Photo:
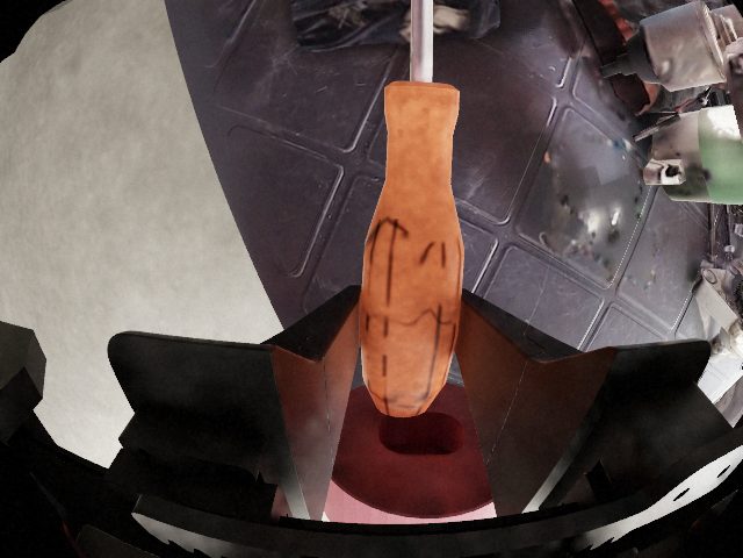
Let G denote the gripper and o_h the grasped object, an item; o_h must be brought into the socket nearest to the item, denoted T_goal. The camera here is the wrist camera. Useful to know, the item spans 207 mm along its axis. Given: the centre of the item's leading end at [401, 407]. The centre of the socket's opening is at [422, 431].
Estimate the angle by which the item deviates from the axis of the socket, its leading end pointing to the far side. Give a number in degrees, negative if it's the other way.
10
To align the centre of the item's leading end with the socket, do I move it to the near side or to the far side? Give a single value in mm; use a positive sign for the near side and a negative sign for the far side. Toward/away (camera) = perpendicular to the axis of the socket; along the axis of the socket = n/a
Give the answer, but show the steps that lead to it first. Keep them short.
Leading end at [401, 407], socket at [422, 431]
Gap along the axis ≈ 4.0 mm
Pushed straight in, it lands at [400, 416]
Its miss has a component of 13.4 px to the far side
Scale that way ≈ 1.62 px/mm
Offset = 13.4 / 1.62 = 8.3 mm
=> 8.3
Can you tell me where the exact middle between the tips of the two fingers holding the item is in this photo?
[400, 302]
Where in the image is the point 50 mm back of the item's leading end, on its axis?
[411, 291]
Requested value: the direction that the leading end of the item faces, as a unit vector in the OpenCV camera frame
[-0.01, 0.91, 0.42]
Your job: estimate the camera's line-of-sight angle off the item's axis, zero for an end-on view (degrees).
44°
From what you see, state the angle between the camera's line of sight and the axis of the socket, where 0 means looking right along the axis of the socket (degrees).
50°
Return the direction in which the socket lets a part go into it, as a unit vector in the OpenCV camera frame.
[-0.04, 0.97, 0.26]
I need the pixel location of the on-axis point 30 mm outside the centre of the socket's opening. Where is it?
[432, 361]
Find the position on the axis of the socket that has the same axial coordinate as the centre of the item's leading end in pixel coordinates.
[423, 423]
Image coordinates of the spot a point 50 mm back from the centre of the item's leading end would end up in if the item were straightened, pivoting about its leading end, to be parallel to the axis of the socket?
[412, 281]
